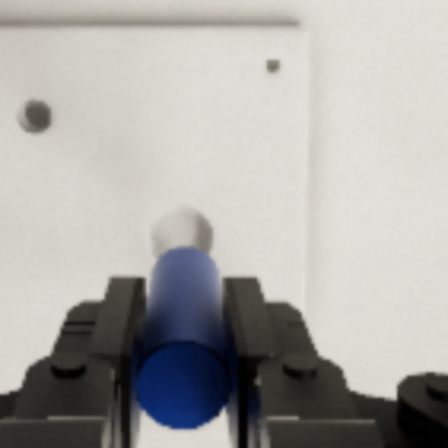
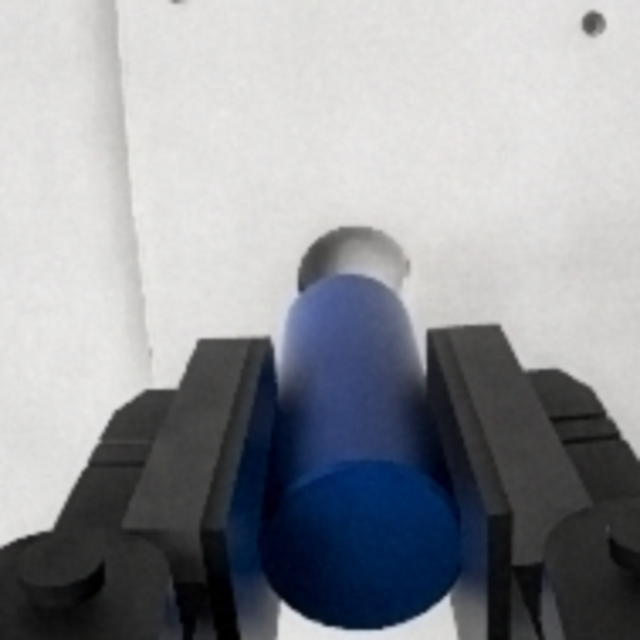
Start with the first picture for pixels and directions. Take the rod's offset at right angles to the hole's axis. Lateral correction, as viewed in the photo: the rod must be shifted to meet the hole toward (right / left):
Left
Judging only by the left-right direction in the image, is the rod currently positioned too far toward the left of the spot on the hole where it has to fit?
No
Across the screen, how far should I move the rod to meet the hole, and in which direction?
2.4 mm to the left
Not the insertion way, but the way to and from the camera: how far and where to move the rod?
1.5 mm closer to the camera
